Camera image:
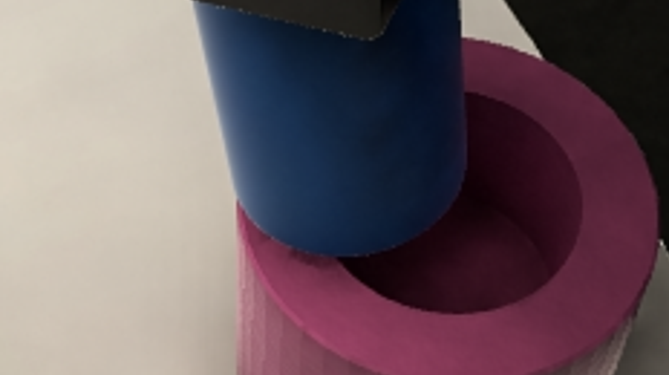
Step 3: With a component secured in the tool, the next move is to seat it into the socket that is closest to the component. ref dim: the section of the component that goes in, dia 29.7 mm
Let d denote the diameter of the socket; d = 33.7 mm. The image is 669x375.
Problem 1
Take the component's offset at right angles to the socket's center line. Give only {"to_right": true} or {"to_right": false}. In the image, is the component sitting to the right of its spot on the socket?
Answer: {"to_right": false}
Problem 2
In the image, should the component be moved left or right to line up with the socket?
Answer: Right
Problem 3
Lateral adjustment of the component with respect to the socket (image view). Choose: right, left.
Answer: Right
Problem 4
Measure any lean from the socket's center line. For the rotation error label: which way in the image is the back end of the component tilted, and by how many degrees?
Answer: Left, 8°
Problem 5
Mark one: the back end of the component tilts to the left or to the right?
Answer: left
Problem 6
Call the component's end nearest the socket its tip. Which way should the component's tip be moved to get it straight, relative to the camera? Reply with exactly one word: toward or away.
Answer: away
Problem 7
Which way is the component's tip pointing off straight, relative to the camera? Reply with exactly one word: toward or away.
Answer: toward
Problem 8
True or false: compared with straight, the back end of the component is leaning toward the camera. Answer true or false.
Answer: false
